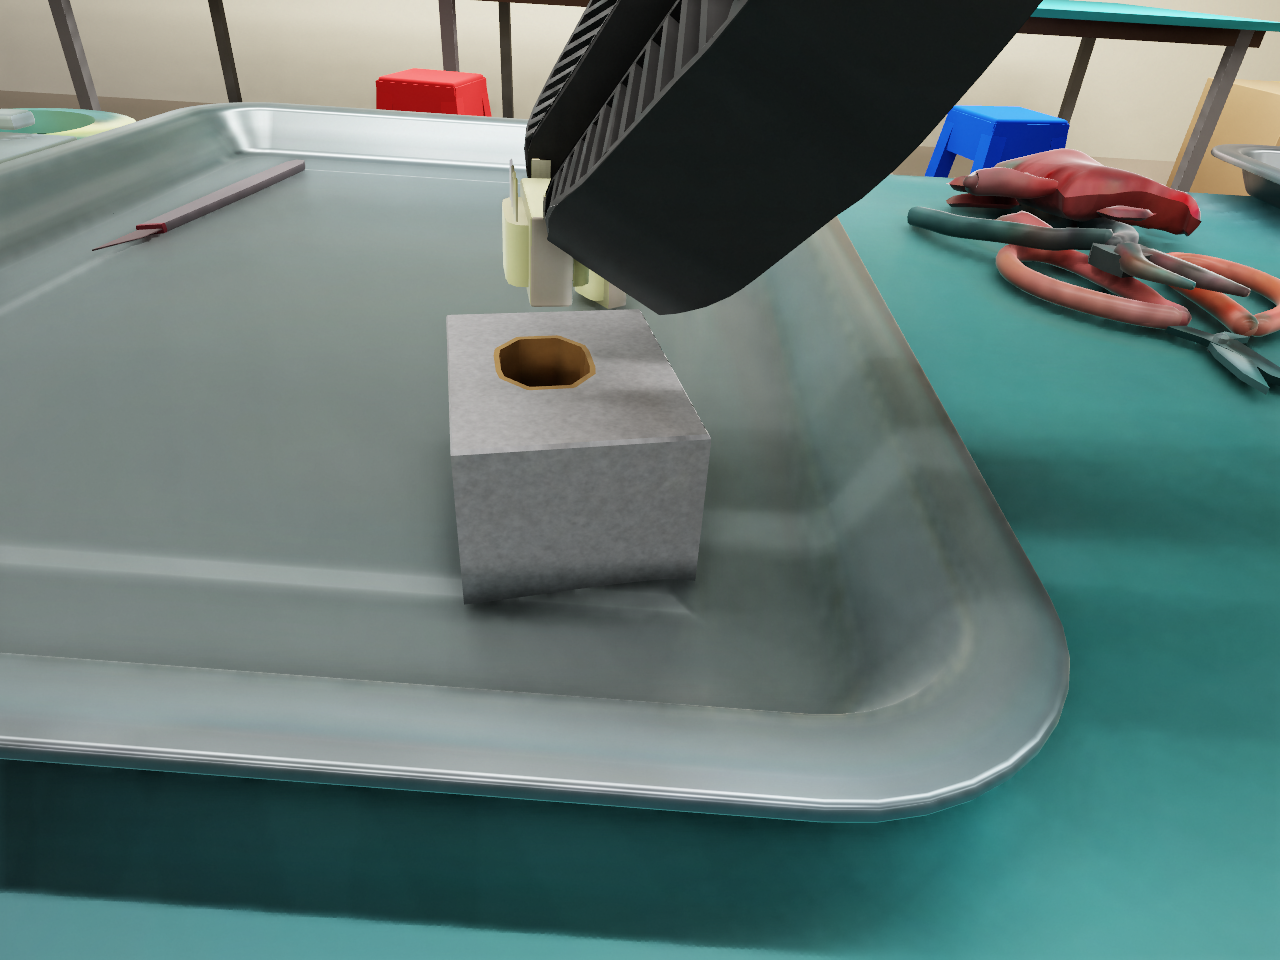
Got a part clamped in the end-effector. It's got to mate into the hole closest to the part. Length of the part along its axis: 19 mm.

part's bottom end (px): (545, 284)
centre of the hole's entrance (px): (544, 360)
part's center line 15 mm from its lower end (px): (546, 193)
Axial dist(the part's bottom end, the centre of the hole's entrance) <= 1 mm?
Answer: no
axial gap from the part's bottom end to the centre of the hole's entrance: 15 mm
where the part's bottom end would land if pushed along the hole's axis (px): (546, 364)
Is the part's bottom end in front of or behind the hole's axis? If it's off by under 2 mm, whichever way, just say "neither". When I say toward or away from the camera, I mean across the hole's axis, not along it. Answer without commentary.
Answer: neither
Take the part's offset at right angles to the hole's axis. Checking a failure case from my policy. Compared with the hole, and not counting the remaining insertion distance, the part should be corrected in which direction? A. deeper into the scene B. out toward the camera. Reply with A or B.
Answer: A
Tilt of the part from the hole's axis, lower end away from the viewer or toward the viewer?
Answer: away
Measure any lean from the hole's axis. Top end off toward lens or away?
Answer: toward
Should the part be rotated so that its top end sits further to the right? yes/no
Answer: no
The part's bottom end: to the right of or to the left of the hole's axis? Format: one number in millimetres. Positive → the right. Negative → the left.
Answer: 0
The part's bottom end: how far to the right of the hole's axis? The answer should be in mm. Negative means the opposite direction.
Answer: 0
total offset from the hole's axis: 2 mm
